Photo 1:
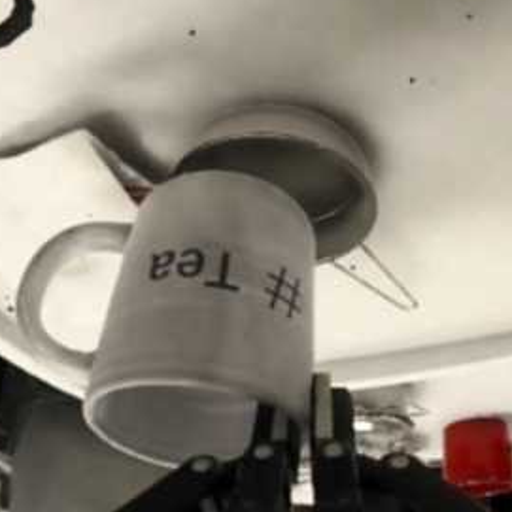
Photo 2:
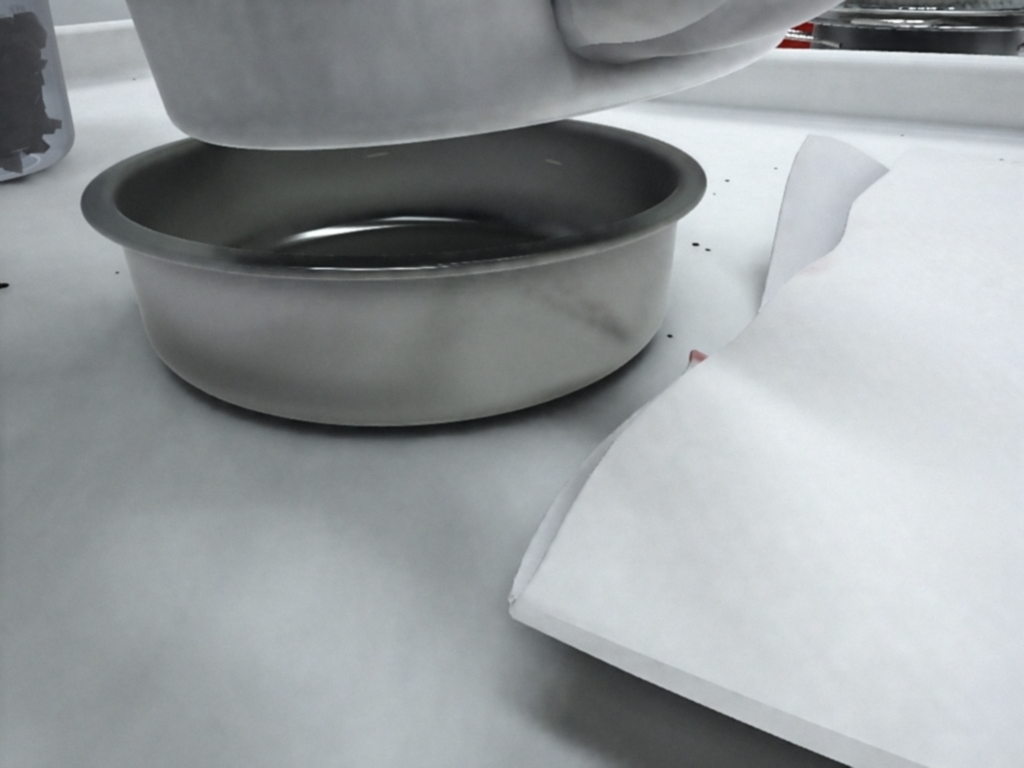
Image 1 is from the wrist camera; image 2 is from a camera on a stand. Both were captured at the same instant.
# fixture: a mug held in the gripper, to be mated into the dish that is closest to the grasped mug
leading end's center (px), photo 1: (223, 238)
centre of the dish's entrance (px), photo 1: (270, 211)
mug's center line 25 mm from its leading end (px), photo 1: (217, 281)
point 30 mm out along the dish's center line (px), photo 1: (264, 265)
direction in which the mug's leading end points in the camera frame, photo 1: [0.01, -0.69, 0.72]
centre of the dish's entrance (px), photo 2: (407, 160)
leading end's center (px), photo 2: (477, 67)
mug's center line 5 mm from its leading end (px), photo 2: (471, 28)
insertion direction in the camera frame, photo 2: [0.00, 0.87, 0.50]
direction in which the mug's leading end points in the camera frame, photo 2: [0.13, 0.84, 0.53]
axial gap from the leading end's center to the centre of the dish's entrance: 16 mm
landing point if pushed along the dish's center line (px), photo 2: (480, 184)
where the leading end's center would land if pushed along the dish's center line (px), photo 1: (229, 210)

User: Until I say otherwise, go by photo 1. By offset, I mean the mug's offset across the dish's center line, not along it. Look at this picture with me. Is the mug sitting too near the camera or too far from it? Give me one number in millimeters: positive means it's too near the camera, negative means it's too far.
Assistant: -4 mm

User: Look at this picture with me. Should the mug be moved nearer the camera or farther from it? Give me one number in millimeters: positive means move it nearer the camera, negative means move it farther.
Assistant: +4 mm

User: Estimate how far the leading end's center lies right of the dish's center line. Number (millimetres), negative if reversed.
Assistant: -19

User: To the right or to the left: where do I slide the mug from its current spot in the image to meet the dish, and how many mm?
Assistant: To the right, 19 mm

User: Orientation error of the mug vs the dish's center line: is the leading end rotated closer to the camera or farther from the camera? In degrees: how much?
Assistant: 8° farther

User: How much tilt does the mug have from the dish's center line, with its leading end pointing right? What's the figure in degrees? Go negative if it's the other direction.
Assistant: -2

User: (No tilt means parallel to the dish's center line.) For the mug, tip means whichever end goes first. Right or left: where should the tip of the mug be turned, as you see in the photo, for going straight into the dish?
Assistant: right

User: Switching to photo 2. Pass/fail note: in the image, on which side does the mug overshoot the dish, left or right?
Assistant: Right

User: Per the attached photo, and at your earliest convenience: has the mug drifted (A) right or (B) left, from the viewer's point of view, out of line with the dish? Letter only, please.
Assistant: A

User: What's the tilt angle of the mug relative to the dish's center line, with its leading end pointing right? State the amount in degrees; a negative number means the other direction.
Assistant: 8
